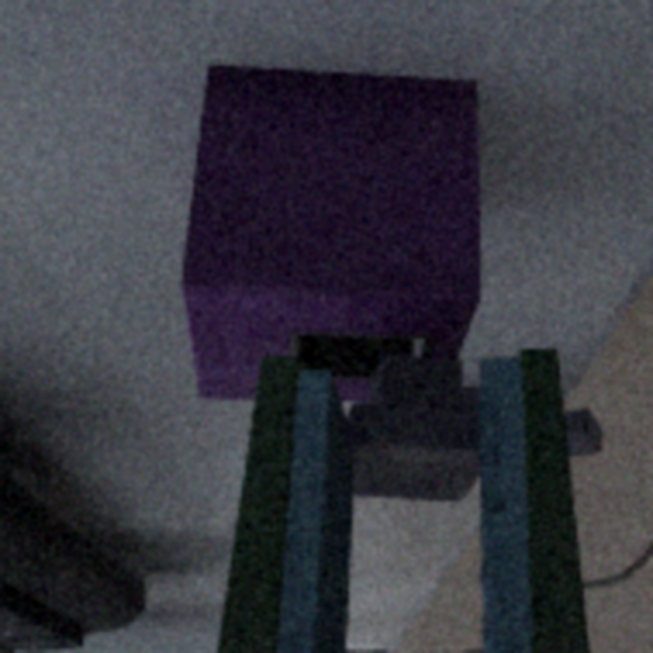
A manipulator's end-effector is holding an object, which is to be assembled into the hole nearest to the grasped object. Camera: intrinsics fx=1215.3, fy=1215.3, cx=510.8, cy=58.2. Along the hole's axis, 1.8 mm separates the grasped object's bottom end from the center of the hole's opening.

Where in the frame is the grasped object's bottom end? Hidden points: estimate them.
(415, 374)
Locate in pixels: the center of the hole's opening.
(359, 358)
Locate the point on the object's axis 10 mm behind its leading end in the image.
(413, 461)
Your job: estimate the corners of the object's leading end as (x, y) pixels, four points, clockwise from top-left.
(383, 353), (462, 360), (444, 393), (369, 387)
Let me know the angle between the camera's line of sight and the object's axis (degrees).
65.4°
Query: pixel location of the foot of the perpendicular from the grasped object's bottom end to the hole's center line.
(358, 374)
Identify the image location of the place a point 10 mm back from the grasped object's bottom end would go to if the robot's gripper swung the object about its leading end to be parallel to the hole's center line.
(413, 465)
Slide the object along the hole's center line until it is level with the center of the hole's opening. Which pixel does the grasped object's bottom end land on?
(415, 358)
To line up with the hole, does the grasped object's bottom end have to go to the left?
Yes
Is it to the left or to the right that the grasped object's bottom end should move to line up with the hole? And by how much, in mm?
Left, 6.3 mm
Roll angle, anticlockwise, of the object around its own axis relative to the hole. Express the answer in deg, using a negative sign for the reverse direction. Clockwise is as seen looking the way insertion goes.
-6.0
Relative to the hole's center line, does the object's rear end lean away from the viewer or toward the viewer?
Toward
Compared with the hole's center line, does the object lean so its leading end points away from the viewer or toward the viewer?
Away
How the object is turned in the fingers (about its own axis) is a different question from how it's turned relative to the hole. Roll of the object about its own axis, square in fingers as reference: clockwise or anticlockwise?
Clockwise
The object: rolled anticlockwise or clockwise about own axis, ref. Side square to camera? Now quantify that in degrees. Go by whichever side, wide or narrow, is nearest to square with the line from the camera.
Clockwise, 11.1°
